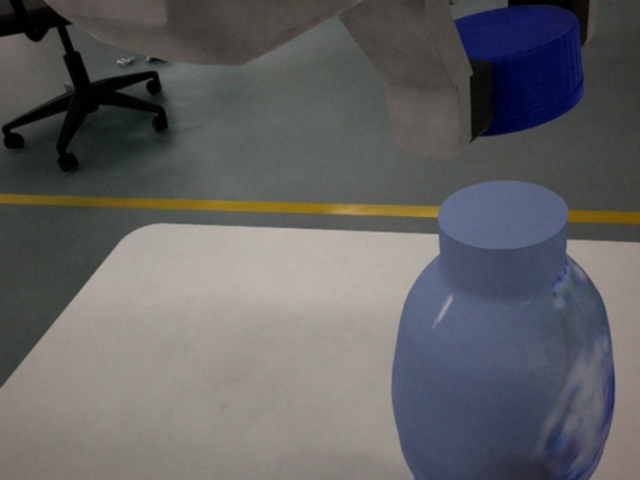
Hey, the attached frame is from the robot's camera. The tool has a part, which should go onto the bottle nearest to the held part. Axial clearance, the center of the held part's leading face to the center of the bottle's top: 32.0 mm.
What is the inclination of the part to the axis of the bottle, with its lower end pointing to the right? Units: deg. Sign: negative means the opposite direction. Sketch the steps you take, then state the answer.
Lower end at [499, 101]
10 mm back along its center line: [494, 63]
If it were straight, that would be at [499, 63]
The difference has a component of 5.2 px to the left
At about 4.22 px/mm, that's 5.2 / 4.22 = 1.2 mm
Its back end leans asin(1.2 / 10) = 7° that way, so its lower end points to the right
So: 7

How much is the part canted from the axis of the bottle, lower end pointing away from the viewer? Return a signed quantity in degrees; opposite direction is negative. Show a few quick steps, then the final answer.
If it were straight, the part would be seen about 64° from end-on
It's seen about 67° from end-on
Its back end leans 67 - 64 = 3° away from the viewer, so its lower end points toward the viewer
So: -3

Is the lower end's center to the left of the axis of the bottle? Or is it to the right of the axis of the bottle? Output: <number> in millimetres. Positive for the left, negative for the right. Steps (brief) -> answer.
Lower end at [499, 101], bottle at [501, 212]
Gap along the axis ≈ 32.0 mm
Pushed straight on, it lands at [499, 206]
Its miss has a component of 2.2 px to the left
Scale that way ≈ 3.72 px/mm
Offset = 2.2 / 3.72 = 0.6 mm
So: 0.6

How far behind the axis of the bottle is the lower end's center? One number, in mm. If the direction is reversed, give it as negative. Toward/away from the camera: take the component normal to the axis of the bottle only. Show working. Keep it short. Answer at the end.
Lower end at [499, 101], bottle at [501, 212]
Gap along the axis ≈ 32.0 mm
Pushed straight on, it lands at [499, 206]
Its miss has a component of 6.0 px away from the viewer
Scale that way ≈ 2.03 px/mm
Offset = 6.0 / 2.03 = 3.0 mm
So: 3.0

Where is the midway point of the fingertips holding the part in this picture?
[501, 97]

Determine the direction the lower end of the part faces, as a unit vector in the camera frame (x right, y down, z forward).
[0.25, 0.82, 0.51]

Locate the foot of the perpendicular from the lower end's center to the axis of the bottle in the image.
[501, 106]
